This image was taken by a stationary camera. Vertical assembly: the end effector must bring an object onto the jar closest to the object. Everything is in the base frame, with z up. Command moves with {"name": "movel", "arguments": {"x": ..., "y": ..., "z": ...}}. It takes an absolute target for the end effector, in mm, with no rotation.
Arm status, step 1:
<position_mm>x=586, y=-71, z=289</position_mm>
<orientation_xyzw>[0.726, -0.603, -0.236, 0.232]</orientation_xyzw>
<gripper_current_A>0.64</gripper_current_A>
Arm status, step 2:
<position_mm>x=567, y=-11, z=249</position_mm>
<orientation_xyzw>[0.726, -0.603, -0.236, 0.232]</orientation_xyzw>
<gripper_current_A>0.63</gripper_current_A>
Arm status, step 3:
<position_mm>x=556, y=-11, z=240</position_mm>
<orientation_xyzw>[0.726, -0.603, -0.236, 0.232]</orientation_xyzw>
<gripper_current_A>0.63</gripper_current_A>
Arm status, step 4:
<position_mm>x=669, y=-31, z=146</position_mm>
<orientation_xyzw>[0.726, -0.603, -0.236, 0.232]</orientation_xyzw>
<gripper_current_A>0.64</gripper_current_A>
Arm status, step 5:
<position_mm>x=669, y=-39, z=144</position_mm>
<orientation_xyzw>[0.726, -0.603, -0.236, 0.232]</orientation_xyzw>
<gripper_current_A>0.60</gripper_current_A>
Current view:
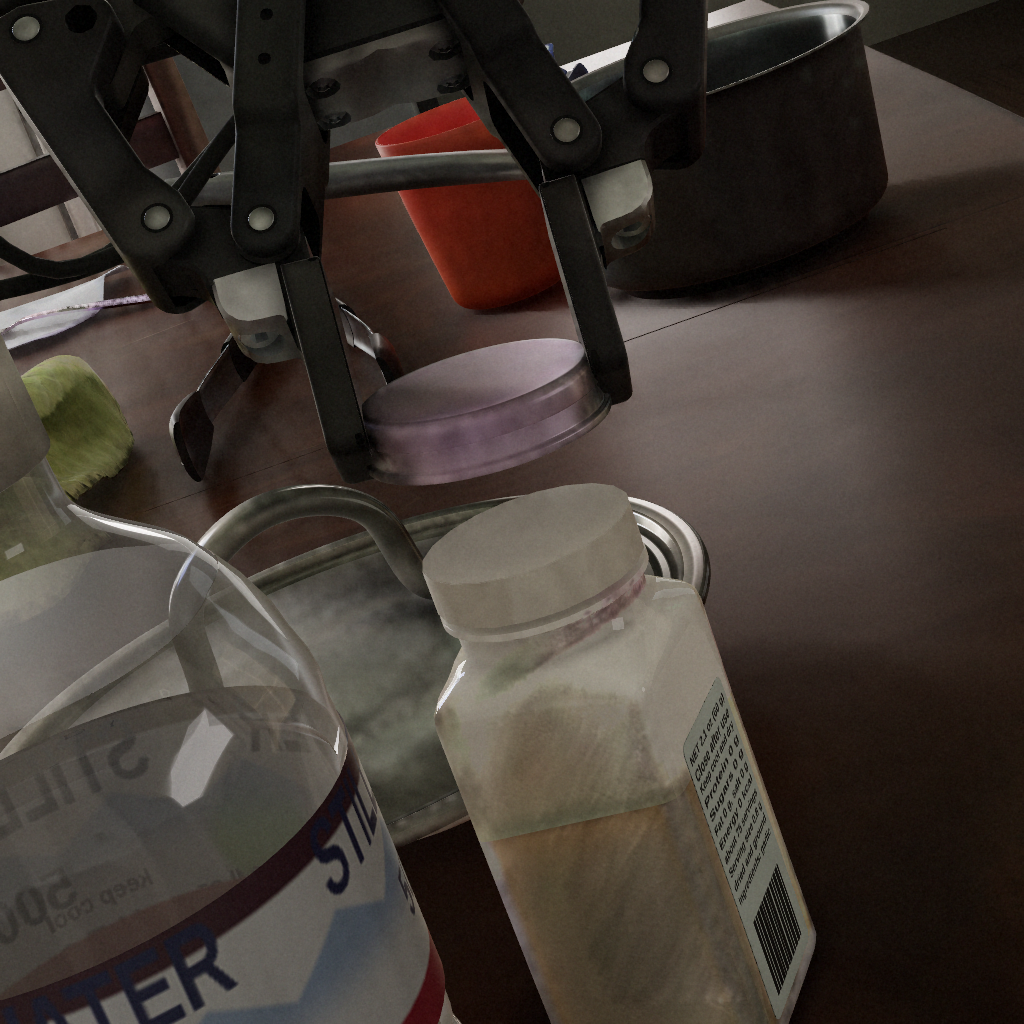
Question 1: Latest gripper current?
0.60 A
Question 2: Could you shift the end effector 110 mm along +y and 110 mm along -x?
{"name": "movel", "arguments": {"x": 559, "y": 71, "z": 144}}
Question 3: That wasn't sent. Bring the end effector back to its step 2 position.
{"name": "movel", "arguments": {"x": 567, "y": -11, "z": 249}}
